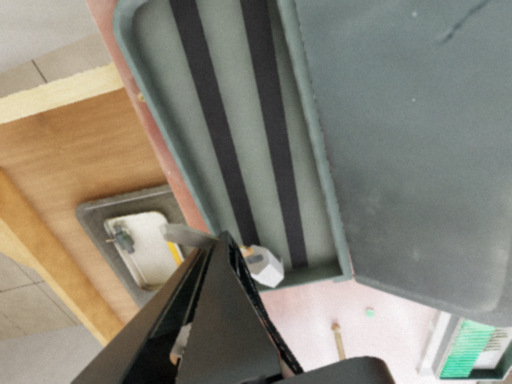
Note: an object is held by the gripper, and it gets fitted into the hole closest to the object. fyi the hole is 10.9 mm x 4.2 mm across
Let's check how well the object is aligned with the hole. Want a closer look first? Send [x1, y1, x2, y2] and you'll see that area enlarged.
[210, 200, 310, 300]
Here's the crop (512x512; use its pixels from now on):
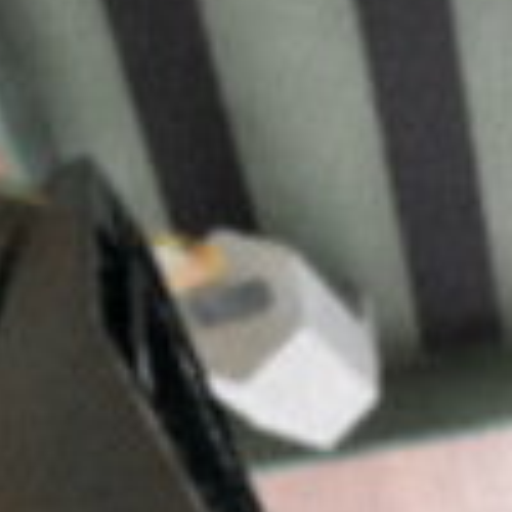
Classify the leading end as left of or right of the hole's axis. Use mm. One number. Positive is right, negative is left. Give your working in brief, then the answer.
Leading end at x=186, y=274, hole at x=229, y=304
Gap along the axis ≈ 1.3 mm
Pushed straight in, it lands at x=189, y=277
Its miss has a component of 40.2 px left
Scale that way ≈ 7.98 px/mm
Offset = 40.2 / 7.98 = 5.0 mm
Answer: -5.0
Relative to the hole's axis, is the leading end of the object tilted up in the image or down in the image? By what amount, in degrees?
Up, 13°
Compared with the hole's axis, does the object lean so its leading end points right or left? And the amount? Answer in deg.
Left, 3°
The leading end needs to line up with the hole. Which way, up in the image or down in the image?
Down
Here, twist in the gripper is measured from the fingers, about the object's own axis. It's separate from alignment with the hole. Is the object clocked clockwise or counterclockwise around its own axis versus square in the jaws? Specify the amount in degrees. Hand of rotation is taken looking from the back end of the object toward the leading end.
Counterclockwise, 1°
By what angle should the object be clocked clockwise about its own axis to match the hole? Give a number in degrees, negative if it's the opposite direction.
7
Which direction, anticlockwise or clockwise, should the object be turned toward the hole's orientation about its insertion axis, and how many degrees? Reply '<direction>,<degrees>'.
clockwise,7
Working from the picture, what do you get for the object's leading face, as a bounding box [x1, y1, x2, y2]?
[147, 249, 224, 298]
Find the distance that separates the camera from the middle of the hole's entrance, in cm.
16.5 cm
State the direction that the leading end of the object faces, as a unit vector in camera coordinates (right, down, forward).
[0.26, 0.30, 0.92]
